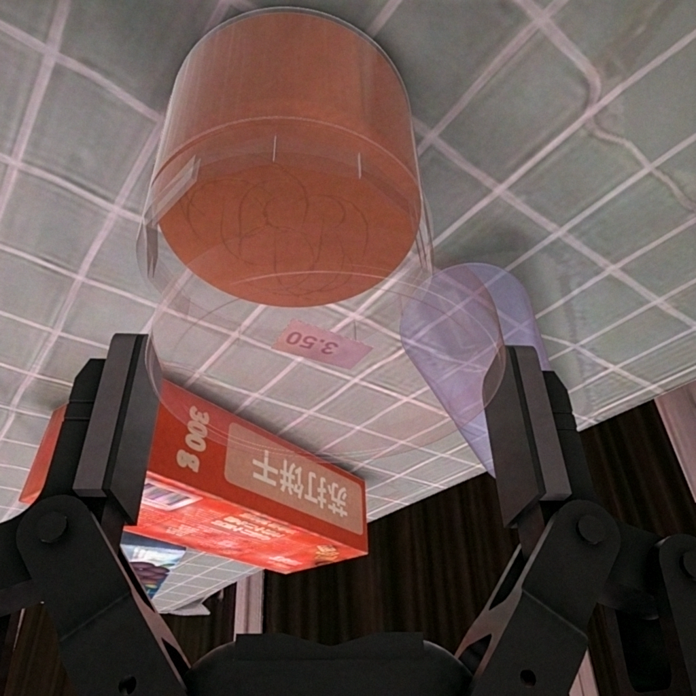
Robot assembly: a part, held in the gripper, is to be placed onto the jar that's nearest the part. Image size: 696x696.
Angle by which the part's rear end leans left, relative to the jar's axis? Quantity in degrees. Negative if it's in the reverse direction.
0
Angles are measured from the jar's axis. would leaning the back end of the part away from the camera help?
yes
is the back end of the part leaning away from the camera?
no
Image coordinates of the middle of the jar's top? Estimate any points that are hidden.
(288, 275)
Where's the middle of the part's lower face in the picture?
(327, 352)
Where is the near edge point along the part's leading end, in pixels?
(336, 222)
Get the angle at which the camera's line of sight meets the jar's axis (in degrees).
48°
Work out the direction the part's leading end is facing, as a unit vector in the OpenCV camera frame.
[-0.02, -0.80, 0.59]
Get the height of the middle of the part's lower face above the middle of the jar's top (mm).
25.2 mm
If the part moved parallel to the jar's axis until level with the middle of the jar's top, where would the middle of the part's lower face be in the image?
(326, 275)
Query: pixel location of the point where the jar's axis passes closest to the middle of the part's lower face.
(285, 352)
